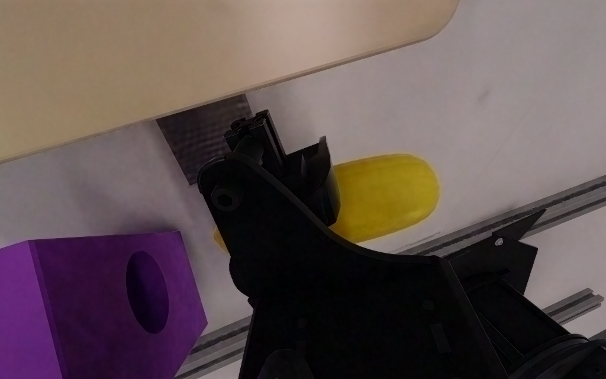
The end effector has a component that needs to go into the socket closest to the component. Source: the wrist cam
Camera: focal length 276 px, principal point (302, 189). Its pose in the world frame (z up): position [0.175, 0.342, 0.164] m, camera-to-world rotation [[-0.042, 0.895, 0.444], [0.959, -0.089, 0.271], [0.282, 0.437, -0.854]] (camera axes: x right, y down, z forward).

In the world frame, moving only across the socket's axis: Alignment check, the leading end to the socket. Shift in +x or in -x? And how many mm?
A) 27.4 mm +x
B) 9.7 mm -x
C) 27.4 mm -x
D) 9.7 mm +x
D

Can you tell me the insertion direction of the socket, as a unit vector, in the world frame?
[0.25, -0.97, 0.00]

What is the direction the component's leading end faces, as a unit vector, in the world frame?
[0.35, -0.89, -0.29]

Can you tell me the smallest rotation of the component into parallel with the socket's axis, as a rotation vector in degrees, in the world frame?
[-16, -4, -6]

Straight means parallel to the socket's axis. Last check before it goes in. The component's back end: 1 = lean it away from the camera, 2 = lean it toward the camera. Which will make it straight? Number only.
1

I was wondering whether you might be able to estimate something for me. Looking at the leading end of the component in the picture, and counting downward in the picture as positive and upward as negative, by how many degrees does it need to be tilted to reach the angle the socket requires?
+5°
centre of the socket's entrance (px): (149, 290)
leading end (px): (214, 237)
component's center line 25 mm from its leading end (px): (267, 223)
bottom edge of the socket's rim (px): (161, 331)
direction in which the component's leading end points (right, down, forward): [-0.95, 0.26, 0.16]

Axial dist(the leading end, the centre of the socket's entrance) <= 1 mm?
no
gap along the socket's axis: 31.3 mm
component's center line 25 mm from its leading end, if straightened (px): (268, 218)
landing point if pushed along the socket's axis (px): (141, 262)
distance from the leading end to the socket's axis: 12.3 mm
